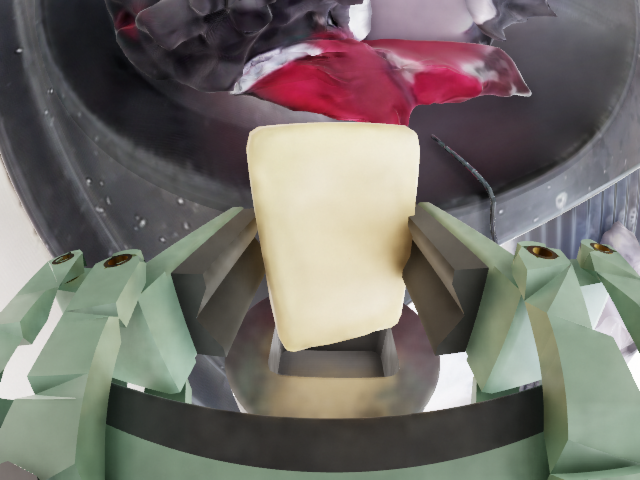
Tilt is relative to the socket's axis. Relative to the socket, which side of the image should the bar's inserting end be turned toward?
Left

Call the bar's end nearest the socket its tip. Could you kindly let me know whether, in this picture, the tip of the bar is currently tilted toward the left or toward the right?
The tip is tilted toward the right.

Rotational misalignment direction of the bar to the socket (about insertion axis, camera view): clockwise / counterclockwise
counterclockwise

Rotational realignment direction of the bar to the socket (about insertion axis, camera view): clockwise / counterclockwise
clockwise

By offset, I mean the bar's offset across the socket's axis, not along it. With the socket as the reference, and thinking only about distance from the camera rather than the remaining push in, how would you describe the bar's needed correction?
Closer to the camera

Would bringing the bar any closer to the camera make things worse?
No

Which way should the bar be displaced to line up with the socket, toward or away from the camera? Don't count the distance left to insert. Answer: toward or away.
toward
